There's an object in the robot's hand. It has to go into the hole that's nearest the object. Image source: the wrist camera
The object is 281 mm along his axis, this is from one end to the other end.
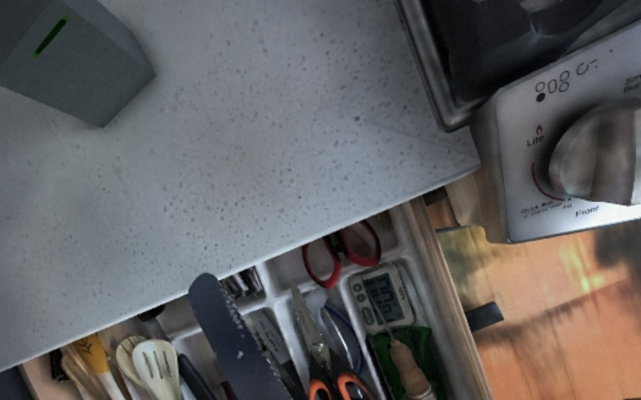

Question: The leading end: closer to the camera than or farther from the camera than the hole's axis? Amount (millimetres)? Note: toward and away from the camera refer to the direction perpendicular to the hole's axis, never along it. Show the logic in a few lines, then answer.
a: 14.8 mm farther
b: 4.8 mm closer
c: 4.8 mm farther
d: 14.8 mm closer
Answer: Leading end at (195, 279), hole at (50, 37)
Gap along the axis ≈ 177.2 mm
Pushed straight in, it lands at (57, 43)
Its miss has a component of 8.2 px farther from the camera
Scale that way ≈ 1.72 px/mm
Offset = 8.2 / 1.72 = 4.8 mm
Final answer: c
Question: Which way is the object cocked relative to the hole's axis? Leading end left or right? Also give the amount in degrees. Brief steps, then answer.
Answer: Leading end at (195, 279)
50 mm back along its center line: (230, 339)
If it were straight, that would be at (232, 343)
The difference has a component of 0.0 px right
At about 1.63 px/mm, that's 0.0 / 1.63 = 0.0 mm
Its back end leans asin(0.0 / 50) = 0° that way
Final answer: 0 degrees
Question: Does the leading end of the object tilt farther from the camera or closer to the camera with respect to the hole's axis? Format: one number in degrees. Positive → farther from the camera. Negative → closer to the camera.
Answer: 27
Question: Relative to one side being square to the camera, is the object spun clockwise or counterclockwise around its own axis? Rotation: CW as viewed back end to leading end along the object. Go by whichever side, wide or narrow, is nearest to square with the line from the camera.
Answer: Counterclockwise
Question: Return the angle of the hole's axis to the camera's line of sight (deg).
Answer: 43 degrees
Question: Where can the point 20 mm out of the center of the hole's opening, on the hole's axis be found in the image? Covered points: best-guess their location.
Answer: (66, 65)
